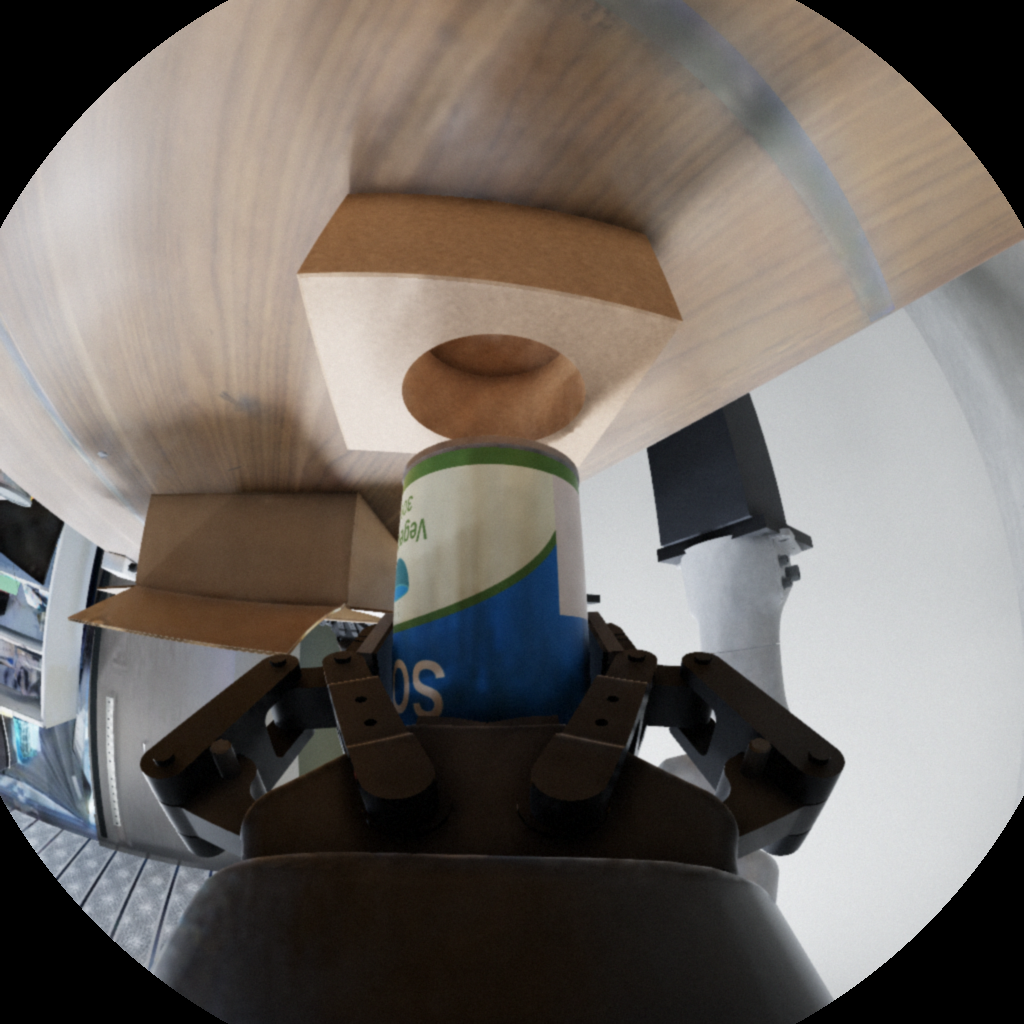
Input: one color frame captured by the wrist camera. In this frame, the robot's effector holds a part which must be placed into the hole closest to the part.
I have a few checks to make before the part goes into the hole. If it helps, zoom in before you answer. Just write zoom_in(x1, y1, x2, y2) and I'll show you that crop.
zoom_in(130, 180, 750, 800)
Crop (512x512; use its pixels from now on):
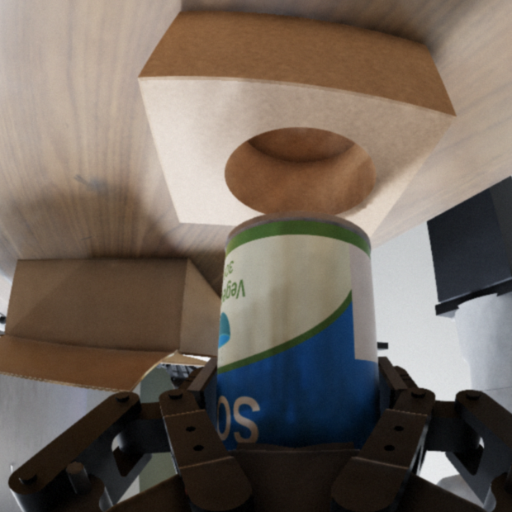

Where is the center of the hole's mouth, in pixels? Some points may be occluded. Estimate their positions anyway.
(300, 181)

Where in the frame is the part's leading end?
(298, 249)

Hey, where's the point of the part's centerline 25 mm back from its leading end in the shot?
(297, 302)

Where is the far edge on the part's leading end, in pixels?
(297, 276)

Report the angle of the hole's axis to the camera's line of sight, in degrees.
53.1

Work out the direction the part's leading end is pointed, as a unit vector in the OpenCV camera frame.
[-0.01, -0.93, 0.37]

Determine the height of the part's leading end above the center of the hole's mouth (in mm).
25.0

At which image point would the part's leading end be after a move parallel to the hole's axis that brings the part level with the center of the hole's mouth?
(299, 203)

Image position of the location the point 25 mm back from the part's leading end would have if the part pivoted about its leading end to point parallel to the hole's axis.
(297, 302)

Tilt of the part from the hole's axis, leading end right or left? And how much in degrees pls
0.6° left

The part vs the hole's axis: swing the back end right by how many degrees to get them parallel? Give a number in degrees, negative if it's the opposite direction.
-0.6

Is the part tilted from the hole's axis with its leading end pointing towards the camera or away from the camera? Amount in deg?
0.9° away

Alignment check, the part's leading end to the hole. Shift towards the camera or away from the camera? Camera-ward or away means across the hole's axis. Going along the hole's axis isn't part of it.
towards

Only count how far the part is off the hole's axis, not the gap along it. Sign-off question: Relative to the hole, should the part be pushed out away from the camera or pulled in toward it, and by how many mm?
In toward the camera, 18.2 mm
